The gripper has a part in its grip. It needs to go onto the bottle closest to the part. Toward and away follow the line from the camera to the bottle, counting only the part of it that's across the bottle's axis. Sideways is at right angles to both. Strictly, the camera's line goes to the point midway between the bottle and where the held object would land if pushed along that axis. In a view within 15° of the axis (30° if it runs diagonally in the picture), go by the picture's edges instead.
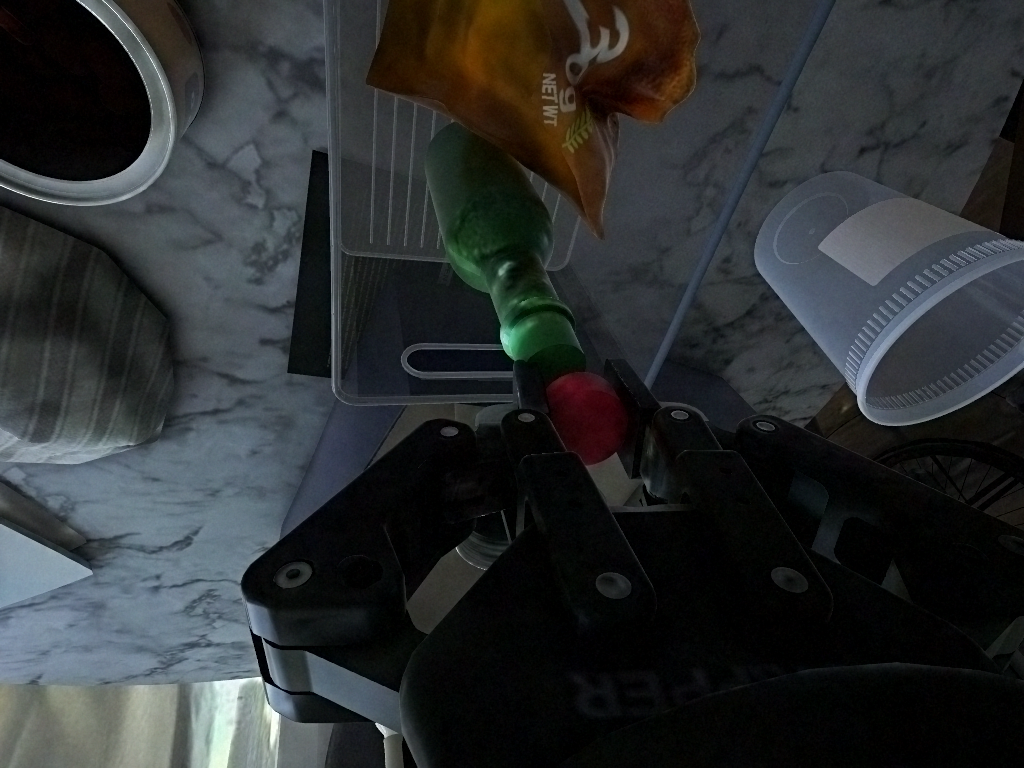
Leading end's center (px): [577, 408]
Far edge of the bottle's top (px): [563, 392]
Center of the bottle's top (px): [554, 370]
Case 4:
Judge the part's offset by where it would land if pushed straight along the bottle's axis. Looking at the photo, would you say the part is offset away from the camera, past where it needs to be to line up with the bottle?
Yes
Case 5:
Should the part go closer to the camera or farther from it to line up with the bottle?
Closer
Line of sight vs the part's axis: 30.2°
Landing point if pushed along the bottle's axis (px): [562, 374]
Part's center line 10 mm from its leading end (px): [584, 424]
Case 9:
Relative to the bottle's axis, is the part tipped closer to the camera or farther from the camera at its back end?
Closer
